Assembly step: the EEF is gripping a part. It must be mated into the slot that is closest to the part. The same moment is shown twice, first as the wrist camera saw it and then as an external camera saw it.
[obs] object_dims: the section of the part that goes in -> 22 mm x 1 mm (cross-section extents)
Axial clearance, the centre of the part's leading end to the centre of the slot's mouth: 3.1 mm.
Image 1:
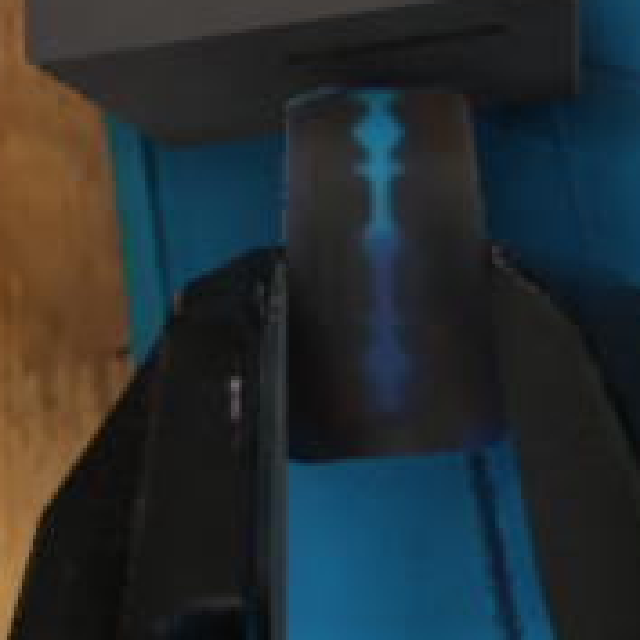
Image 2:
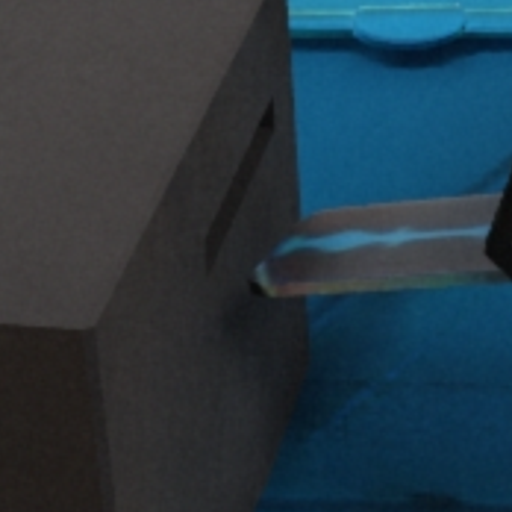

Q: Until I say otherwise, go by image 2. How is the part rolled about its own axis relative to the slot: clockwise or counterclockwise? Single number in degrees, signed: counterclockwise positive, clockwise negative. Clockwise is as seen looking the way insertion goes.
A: -14

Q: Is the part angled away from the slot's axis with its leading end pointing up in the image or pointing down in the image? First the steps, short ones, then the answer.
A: Leading end at (275, 251)
10 mm back along its center line: (396, 242)
If it were straight, that would be at (399, 259)
The difference has a component of 16.3 px up in the image
At about 12.78 px/mm, that's 16.3 / 12.78 = 1.3 mm
Its tail end leans asin(1.3 / 10) = 7° that way, so its leading end points down in the image
Answer: Down

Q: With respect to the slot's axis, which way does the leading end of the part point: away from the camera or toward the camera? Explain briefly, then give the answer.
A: If it were straight, the part would be seen about 78° from end-on
It's seen about 71° from end-on
Its tail end leans 78 - 71 = 7° toward the camera, so its leading end points away from the camera
Answer: Away

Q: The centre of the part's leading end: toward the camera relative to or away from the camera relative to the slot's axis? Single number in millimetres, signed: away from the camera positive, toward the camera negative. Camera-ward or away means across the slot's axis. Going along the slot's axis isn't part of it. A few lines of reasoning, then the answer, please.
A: Image 2: leading end at (275, 251), slot at (241, 181)
Image 1: leading end at (377, 86), slot at (392, 44)
Let g be the gap along the axis, d the offset away from image 2's camera, and s the offset downward in image 2
s ≈ 5.4 mm
In image 2 it looks 3.0 mm out along the axis: 0.97 g + 0.23 d = 3.0
In image 1 it looks -2.2 mm across the axis (right is positive): 0.92 d - 0.4 s = -2.2
Solving: g = 3.1 mm, d = 0.0 mm
Answer: 0.0
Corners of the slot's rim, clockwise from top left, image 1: (282, 56), (503, 23), (505, 33), (290, 65)
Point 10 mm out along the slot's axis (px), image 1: (401, 132)
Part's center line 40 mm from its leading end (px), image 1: (389, 452)
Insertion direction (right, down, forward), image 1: [-0.06, -0.96, 0.28]
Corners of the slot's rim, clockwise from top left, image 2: (272, 94), (275, 128), (206, 278), (203, 241)
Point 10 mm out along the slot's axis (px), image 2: (364, 188)
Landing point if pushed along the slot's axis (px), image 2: (237, 249)
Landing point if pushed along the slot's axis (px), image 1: (374, 61)
